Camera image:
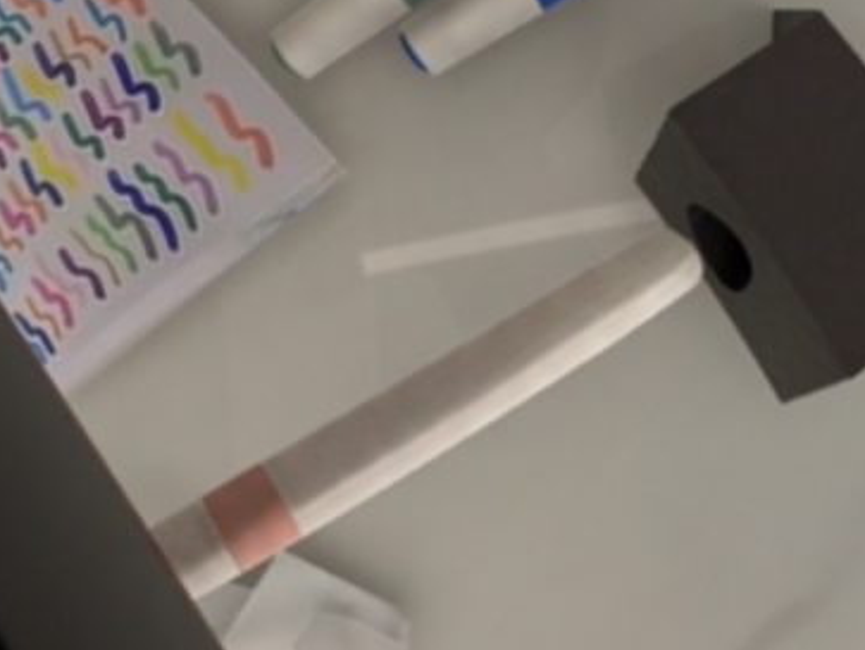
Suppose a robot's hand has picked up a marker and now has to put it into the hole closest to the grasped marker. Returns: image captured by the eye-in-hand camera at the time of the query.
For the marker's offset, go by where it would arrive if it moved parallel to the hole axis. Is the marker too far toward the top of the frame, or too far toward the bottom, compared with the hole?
Too far toward the top
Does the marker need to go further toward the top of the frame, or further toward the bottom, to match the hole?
Further toward the bottom
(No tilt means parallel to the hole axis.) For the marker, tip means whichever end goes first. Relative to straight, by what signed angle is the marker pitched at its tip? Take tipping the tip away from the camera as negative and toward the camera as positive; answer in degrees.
-10°
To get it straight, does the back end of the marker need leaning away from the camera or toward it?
Away from the camera
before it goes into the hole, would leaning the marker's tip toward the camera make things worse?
no
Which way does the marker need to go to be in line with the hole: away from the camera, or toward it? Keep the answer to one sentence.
It needs to go away from the camera.
